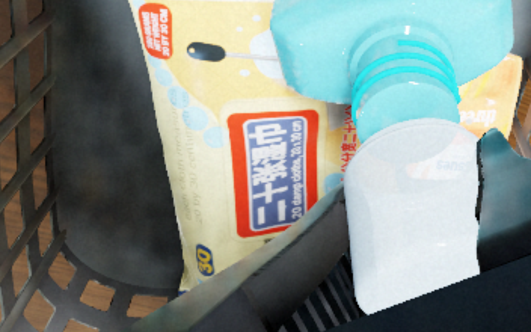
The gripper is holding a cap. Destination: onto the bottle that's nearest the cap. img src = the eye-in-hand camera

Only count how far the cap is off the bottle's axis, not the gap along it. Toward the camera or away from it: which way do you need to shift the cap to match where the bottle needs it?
Toward
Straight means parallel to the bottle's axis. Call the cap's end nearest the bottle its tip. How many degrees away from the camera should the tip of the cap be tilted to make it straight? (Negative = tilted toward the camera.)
13°
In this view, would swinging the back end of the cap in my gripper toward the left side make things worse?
No
